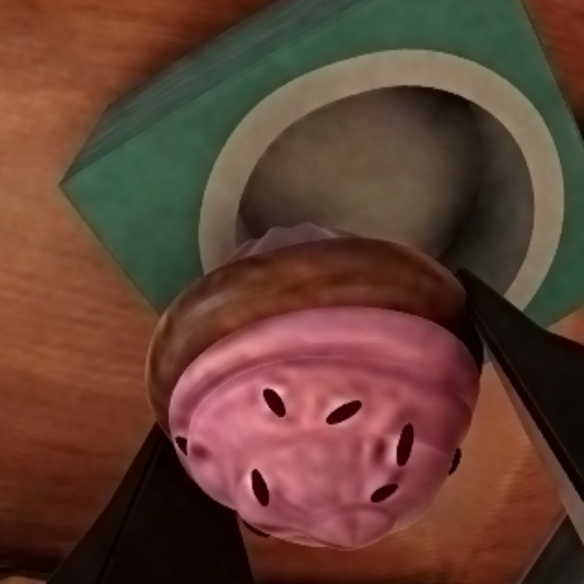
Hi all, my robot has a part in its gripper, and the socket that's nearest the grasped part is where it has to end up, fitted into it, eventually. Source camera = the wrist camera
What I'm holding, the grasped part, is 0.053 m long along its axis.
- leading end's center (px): (298, 280)
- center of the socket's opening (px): (391, 234)
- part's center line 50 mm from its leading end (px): (349, 526)
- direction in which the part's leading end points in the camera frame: [-0.17, -0.51, 0.85]
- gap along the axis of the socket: 4.5 mm
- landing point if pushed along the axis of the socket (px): (296, 268)

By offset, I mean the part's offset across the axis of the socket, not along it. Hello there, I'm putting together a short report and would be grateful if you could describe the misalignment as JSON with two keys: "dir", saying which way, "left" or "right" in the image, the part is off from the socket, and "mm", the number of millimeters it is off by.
{"dir": "left", "mm": 18.7}

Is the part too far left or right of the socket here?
left

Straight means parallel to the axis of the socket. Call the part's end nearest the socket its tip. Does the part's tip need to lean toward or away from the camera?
It needs to lean away from the camera.

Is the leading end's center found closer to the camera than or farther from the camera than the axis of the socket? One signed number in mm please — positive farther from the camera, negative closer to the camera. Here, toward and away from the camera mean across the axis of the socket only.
0.5
